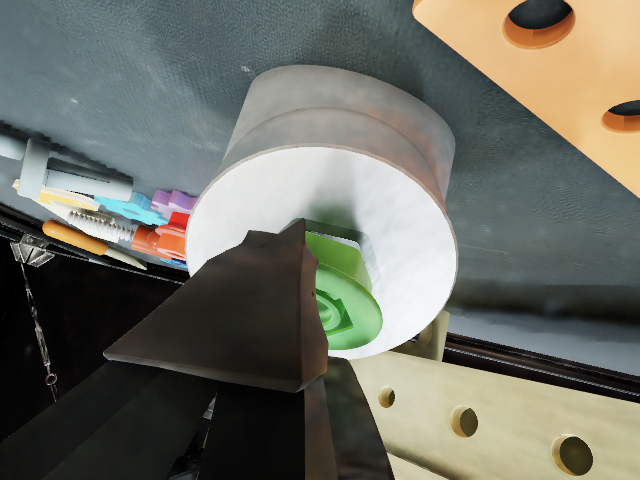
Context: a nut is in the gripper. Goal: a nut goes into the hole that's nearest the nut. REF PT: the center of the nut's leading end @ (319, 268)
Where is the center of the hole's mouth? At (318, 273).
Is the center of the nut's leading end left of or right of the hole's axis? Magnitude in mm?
0.0 mm

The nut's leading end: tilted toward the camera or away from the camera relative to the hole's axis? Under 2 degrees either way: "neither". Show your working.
If it were straight, the nut would be seen about 39° from end-on
It's seen about 54° from end-on
Its tail end leans 54 - 39 = 15° away from the camera, so its leading end points toward the camera
=> toward

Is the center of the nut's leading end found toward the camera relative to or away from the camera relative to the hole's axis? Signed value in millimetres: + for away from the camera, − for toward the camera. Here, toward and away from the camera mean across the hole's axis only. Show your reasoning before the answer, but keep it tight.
Leading end at (319, 268), hole at (318, 273)
Gap along the axis ≈ 5.9 mm
Pushed straight in, it lands at (321, 253)
Its miss has a component of 19.6 px toward the camera
Scale that way ≈ 3.05 px/mm
Offset = 19.6 / 3.05 = 6.4 mm
=> -6.4

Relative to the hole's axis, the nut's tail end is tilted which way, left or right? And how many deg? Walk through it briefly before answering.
Leading end at (319, 268)
10 mm back along its center line: (307, 302)
If it were straight, that would be at (315, 296)
The difference has a component of 7.1 px left
At about 4.46 px/mm, that's 7.1 / 4.46 = 1.6 mm
Its tail end leans asin(1.6 / 10) = 9° that way, so its leading end points right
=> left, 9 degrees
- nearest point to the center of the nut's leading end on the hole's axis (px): (316, 288)
